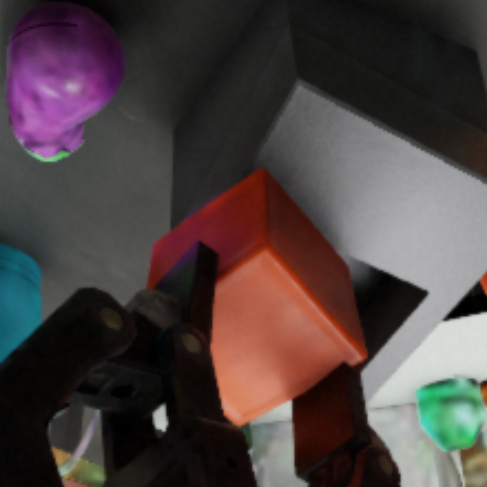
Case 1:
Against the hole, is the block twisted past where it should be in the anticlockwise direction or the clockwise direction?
clockwise
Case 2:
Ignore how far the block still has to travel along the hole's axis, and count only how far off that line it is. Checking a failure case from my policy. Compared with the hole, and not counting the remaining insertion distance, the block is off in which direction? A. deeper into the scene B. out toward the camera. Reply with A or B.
B
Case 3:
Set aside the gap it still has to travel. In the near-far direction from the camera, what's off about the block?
It's too near the camera.
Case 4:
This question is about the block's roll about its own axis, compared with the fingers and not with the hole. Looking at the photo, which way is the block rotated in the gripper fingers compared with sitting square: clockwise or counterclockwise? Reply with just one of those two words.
clockwise
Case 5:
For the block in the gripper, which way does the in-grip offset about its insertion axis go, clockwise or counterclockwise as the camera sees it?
clockwise
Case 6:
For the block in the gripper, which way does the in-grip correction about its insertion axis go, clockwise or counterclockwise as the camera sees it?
counterclockwise
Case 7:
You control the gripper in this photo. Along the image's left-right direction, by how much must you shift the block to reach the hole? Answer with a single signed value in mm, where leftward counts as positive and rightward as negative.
-26 mm
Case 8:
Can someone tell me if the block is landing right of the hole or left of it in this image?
It's landing left of it.
